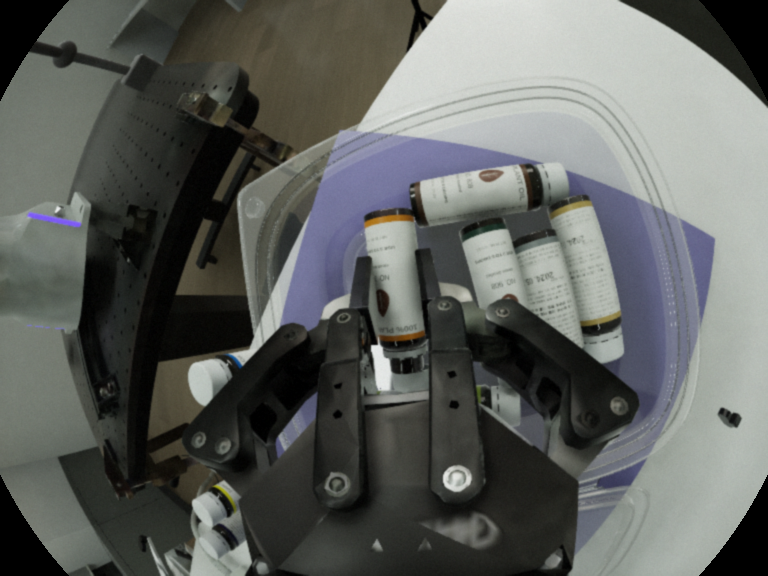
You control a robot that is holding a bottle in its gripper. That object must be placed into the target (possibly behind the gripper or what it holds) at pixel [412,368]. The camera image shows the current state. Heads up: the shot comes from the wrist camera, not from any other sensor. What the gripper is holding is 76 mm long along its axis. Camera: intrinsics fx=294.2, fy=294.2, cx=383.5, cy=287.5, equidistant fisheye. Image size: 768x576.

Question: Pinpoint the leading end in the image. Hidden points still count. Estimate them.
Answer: (407, 368)
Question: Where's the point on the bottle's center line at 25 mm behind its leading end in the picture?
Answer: (401, 319)
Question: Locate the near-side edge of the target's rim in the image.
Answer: (413, 372)
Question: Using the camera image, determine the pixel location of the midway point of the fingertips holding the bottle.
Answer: (395, 269)
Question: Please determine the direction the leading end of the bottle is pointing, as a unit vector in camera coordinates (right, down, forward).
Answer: [0.13, 0.99, 0.03]
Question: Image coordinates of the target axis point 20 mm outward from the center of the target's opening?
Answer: (408, 329)
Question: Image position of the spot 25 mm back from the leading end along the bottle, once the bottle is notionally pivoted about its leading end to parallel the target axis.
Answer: (401, 318)
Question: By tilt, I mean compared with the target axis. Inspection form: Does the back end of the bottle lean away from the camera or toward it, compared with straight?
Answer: The back end leans 6° toward the camera.
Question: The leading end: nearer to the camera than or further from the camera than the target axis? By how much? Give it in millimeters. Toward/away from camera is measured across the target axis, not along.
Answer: Hard to tell from this view: probably between 10.0 mm nearer and 1.0 mm further. I'd look again from closer, or from another side.
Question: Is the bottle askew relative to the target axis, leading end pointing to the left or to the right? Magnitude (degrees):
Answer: 0 deg
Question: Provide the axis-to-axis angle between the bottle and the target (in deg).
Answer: 6 deg
